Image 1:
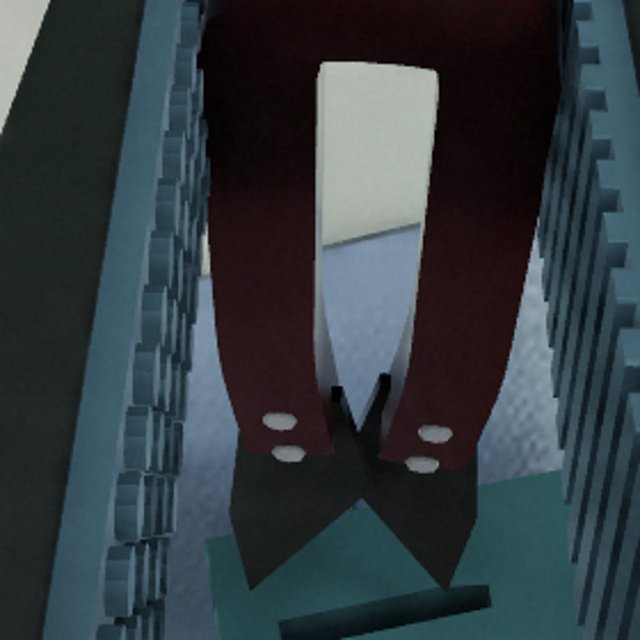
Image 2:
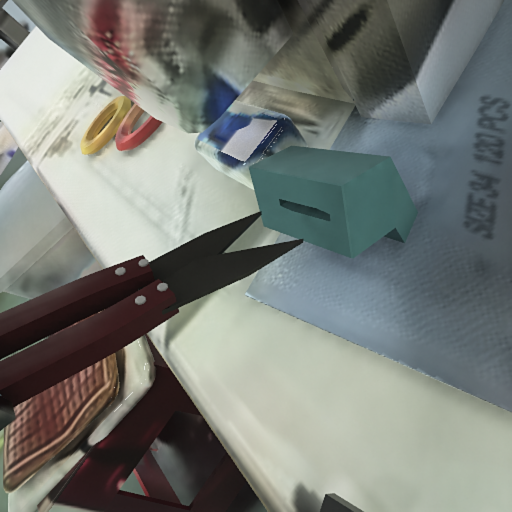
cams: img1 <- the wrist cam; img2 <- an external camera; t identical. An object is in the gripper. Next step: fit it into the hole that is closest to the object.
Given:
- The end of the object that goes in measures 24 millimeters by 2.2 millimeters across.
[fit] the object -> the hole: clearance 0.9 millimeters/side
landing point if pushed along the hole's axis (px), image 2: [310, 208]
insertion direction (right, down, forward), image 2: [0.76, -0.48, 0.44]
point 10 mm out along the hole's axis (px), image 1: [382, 580]
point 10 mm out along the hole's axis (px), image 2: [282, 221]
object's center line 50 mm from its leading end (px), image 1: [361, 386]
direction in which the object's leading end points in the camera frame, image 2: [0.81, -0.41, 0.42]
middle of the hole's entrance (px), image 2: [303, 209]

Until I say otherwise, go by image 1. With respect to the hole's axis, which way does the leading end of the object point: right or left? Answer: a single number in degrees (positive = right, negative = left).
-4

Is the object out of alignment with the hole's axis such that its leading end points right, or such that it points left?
left
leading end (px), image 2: [281, 225]

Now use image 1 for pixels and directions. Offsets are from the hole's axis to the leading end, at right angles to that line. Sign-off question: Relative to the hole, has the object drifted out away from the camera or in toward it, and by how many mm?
In toward the camera, 1.7 mm

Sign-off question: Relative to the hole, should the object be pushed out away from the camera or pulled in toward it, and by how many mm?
Out away from the camera, 1.7 mm
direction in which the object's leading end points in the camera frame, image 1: [-0.03, 0.56, 0.83]
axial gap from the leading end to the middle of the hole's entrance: 13.7 mm

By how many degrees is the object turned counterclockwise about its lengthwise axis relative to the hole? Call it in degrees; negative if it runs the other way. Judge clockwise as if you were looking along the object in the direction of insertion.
-10

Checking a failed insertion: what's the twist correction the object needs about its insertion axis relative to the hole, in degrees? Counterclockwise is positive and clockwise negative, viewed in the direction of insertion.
10°

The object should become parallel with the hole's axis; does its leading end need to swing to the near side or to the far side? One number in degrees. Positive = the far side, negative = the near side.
-3

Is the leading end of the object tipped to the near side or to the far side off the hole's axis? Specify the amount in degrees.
far side, 3°
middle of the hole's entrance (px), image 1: [385, 614]
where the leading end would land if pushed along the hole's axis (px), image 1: [354, 631]

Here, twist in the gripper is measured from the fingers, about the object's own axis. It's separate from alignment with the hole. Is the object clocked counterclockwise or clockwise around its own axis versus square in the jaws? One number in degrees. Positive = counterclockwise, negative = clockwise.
+1
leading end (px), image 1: [348, 585]

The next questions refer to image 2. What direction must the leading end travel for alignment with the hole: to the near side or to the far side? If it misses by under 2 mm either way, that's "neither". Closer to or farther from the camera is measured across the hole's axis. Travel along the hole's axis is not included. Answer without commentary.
far side
